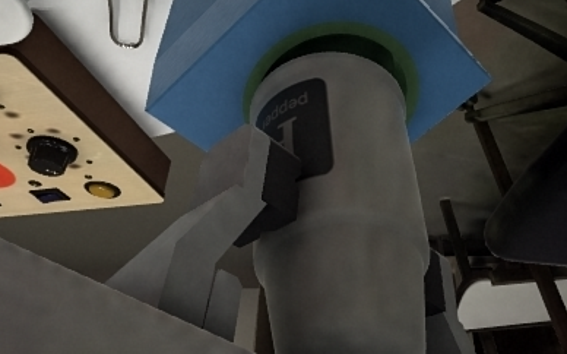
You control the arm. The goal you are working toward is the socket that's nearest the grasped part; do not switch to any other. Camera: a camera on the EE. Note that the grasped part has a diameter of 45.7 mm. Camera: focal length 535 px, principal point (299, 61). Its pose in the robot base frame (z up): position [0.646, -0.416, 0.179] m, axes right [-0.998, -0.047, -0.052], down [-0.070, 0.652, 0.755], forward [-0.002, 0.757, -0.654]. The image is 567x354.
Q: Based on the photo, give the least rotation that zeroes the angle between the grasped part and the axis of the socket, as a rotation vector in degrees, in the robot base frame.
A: [6, -6, -1]
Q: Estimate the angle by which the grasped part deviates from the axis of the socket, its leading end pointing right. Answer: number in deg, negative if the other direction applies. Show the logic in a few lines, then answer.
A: Leading end at (327, 114)
50 mm back along its center line: (341, 265)
If it were straight, that would be at (368, 248)
The difference has a component of 31.2 px left
At about 4.58 px/mm, that's 31.2 / 4.58 = 6.8 mm
Its rear end leans asin(6.8 / 50) = 8° that way, so its leading end points right
So: 8
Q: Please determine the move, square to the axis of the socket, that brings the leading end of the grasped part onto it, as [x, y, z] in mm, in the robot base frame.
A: [-2.5, -0.5, -0.6]
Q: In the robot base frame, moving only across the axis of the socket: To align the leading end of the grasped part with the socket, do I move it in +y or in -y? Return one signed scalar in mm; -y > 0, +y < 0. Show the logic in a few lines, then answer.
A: Move right ≈ 2.6 mm, along [-0.93, -0.27, -0.26]
Move away from the camera ≈ 0.2 mm, along [-0.33, 0.91, 0.26]
y: 2.6 × -0.27 + 0.2 × 0.91 = -0.5 mm
So: 0.5
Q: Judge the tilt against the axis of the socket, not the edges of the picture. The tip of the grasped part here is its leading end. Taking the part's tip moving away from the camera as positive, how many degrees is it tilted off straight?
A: -4°
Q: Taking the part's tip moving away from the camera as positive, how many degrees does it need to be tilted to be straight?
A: 4°
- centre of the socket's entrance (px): (332, 102)
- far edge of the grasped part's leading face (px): (344, 165)
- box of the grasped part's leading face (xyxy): [250, 51, 404, 167]
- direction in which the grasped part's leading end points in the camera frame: [-0.02, -0.59, 0.81]
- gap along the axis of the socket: 5.1 mm
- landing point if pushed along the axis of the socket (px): (324, 104)
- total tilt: 9°
